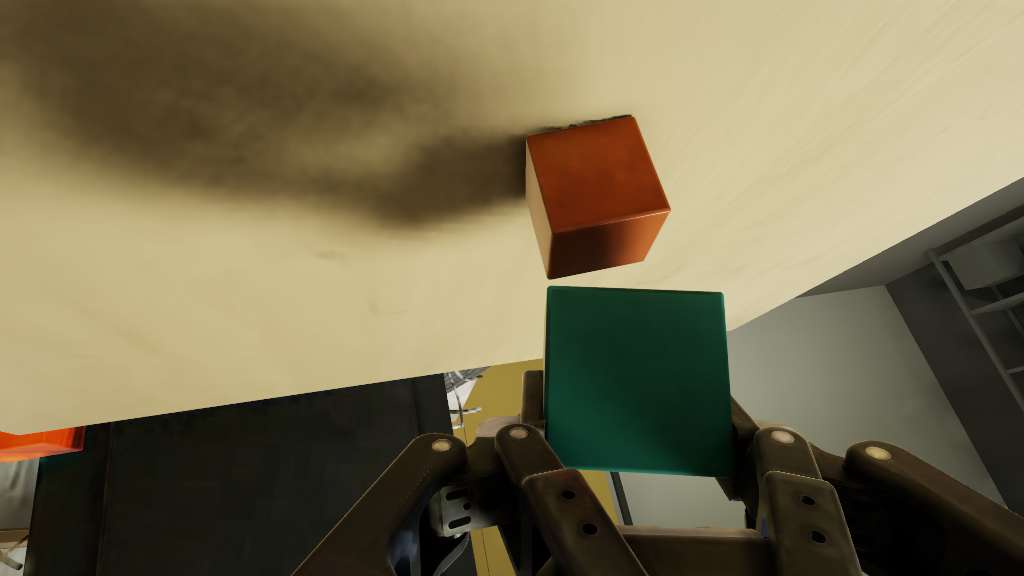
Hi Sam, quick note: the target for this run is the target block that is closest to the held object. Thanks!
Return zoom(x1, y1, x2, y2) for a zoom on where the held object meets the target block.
zoom(440, 160, 790, 510)
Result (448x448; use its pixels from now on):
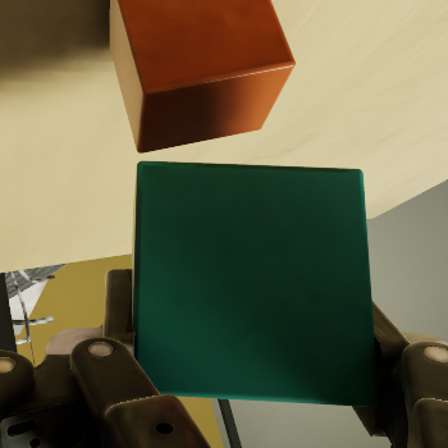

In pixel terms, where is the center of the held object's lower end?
(231, 185)

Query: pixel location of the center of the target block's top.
(210, 114)

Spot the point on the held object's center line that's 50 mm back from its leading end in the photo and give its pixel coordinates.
(232, 387)

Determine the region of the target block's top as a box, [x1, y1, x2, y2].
[136, 63, 300, 156]

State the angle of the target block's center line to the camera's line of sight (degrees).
67°

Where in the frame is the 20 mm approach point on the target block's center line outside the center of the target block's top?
(230, 181)

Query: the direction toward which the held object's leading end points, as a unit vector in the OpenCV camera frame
[0.05, -0.97, 0.24]

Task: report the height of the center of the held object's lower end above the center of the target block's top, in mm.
21.1 mm

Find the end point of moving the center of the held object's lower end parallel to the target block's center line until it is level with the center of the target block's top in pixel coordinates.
(209, 114)

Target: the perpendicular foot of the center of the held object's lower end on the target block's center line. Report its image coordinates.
(232, 185)

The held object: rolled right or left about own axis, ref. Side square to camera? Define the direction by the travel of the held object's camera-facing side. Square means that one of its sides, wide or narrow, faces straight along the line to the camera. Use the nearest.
right

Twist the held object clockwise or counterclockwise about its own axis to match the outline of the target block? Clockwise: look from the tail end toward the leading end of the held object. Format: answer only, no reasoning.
clockwise

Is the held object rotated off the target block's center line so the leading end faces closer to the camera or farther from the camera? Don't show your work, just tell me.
closer

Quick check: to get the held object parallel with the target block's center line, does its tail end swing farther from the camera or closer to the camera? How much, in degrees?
closer, 4°

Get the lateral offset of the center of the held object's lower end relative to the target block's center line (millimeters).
0.1 mm
